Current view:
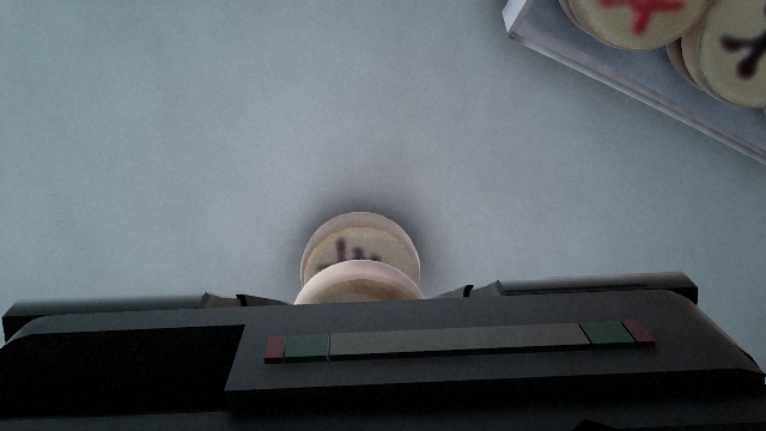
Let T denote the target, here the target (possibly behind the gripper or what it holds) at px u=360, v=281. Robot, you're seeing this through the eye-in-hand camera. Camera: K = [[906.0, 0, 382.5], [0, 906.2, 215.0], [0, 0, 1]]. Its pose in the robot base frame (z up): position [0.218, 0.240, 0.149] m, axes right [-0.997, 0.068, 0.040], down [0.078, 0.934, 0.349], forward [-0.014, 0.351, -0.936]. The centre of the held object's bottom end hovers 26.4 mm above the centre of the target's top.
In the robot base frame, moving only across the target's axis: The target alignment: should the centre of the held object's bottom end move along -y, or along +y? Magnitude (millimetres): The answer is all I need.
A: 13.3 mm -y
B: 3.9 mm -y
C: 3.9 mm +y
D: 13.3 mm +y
C
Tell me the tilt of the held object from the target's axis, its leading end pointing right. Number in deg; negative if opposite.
0
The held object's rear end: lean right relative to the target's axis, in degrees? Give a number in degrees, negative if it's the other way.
0
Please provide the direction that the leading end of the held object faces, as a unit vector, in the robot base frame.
[0.00, 0.03, -1.00]
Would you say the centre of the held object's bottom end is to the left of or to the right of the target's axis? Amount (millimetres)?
left, 0.4 mm
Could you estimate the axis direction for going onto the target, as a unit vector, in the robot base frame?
[0.00, 0.00, -1.00]
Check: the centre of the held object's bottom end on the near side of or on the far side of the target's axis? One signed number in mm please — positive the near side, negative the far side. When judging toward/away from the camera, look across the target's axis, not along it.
3.9
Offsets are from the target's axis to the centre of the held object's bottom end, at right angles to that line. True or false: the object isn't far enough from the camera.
True
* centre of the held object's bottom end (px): (360, 320)
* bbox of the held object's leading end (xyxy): [292, 257, 428, 380]
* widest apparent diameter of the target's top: 117 px
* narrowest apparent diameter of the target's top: 106 px
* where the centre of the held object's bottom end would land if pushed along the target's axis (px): (358, 265)
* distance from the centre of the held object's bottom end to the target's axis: 3.9 mm
